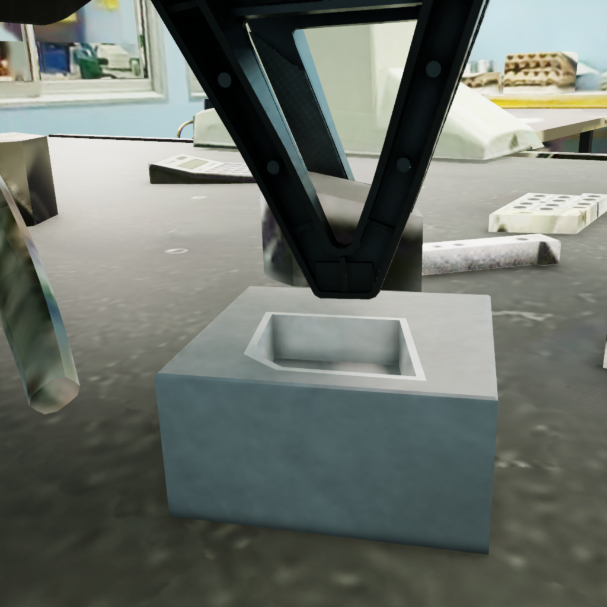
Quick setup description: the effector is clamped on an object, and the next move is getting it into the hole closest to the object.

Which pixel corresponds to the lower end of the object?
(342, 268)
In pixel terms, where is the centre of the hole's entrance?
(335, 341)
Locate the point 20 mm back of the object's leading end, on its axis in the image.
(341, 185)
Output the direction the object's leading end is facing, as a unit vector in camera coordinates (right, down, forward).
[0.03, 0.95, 0.31]
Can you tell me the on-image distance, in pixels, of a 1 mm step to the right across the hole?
4.0
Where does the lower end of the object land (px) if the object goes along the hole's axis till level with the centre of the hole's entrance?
(343, 341)
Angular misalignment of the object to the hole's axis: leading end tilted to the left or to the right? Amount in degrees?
0.0°
